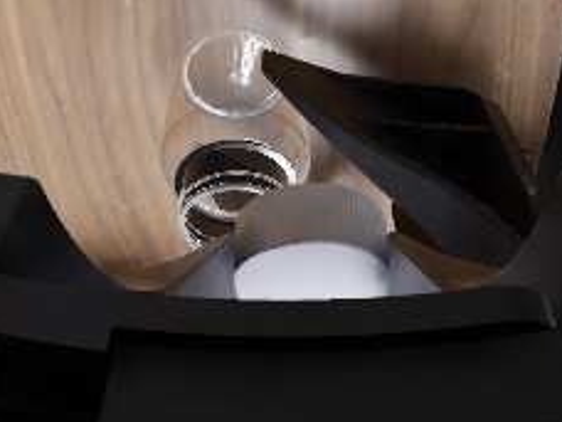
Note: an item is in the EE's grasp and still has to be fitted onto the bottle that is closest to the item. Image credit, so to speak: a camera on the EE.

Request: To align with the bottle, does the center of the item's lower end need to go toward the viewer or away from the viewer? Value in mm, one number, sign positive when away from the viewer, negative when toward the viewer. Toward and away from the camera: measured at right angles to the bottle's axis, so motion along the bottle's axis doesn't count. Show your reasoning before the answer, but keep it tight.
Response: Leading end at (314, 228), bottle at (236, 227)
Gap along the axis ≈ 15.8 mm
Pushed straight on, it lands at (308, 186)
Its miss has a component of 35.9 px toward the viewer
Scale that way ≈ 2.43 px/mm
Offset = 35.9 / 2.43 = 14.8 mm
Answer: +14.8

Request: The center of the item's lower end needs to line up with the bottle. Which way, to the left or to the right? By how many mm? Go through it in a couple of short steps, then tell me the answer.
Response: Leading end at (314, 228), bottle at (236, 227)
Gap along the axis ≈ 15.8 mm
Pushed straight on, it lands at (308, 186)
Its miss has a component of 74.4 px to the right
Scale that way ≈ 3.69 px/mm
Offset = 74.4 / 3.69 = 20.2 mm
Answer: Left, 20.2 mm

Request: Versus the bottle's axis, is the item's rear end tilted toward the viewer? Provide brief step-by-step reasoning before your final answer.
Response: If it were straight, the item would be seen about 49° from end-on
It's seen about 53° from end-on
Its rear end leans 53 - 49 = 4° away from the viewer, so its leading end points toward the viewer
Answer: No

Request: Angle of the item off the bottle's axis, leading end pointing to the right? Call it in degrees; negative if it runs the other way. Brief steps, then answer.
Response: Leading end at (314, 228)
10 mm back along its center line: (315, 260)
If it were straight, that would be at (319, 258)
The difference has a component of 3.7 px to the left
At about 4.24 px/mm, that's 3.7 / 4.24 = 0.9 mm
Its rear end leans asin(0.9 / 10) = 5° that way, so its leading end points to the right
Answer: +5
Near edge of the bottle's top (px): (231, 186)
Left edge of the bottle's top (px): (177, 229)
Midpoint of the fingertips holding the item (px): (307, 247)
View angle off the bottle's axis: 48°
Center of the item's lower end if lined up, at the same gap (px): (238, 269)
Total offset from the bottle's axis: 25.0 mm
